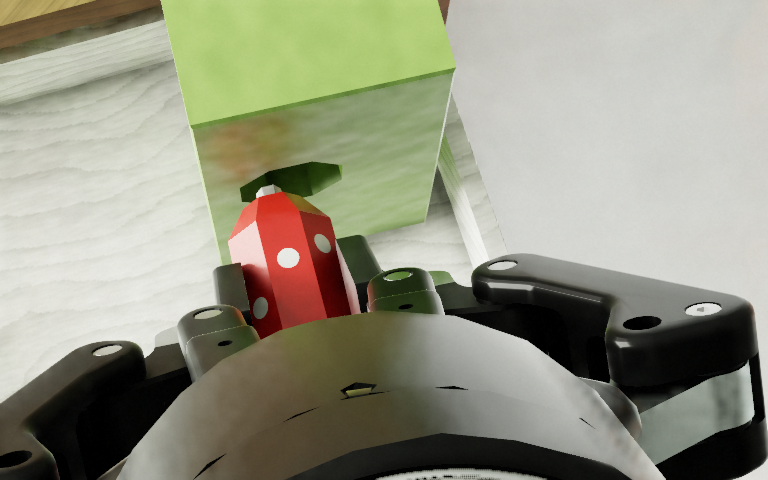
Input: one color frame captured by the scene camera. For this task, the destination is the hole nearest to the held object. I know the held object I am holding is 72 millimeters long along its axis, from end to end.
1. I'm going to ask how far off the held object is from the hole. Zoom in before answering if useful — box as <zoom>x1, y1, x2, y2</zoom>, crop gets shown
<zoom>100, 130, 370, 400</zoom>
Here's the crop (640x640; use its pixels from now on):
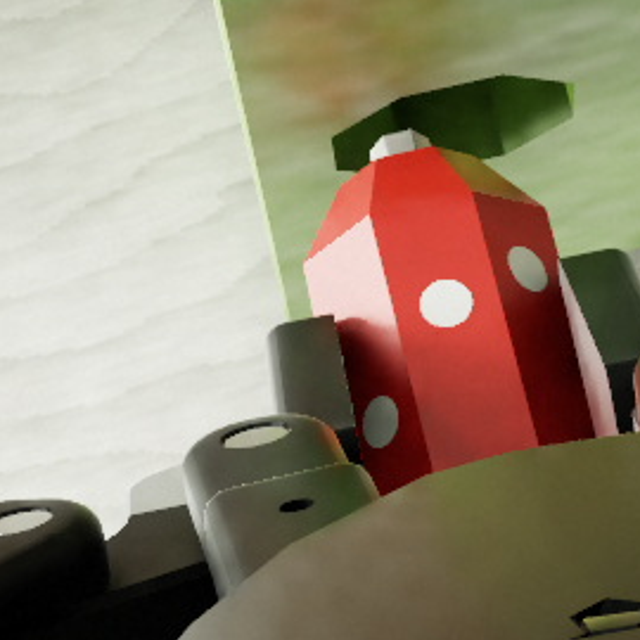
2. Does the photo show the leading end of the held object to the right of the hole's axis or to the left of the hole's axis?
Left
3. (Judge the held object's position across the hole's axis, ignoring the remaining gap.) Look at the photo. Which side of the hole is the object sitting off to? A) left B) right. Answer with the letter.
A
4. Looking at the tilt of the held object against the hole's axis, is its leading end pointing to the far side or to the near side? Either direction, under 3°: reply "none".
Far side
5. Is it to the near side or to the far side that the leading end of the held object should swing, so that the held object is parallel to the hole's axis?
Near side
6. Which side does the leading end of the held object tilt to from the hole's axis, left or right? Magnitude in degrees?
1° left
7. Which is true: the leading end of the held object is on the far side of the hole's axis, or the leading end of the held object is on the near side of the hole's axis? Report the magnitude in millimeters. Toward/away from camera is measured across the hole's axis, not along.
3.4 mm to the near side
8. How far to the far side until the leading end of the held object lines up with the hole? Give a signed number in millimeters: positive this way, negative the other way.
+3.4
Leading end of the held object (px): (398, 143)
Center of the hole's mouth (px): (454, 127)
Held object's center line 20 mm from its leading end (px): (448, 336)
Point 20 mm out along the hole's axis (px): (504, 330)
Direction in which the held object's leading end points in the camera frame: [-0.25, -0.87, 0.43]
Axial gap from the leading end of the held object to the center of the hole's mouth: 1.4 mm
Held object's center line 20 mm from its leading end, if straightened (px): (448, 350)
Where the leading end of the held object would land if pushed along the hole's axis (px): (395, 129)
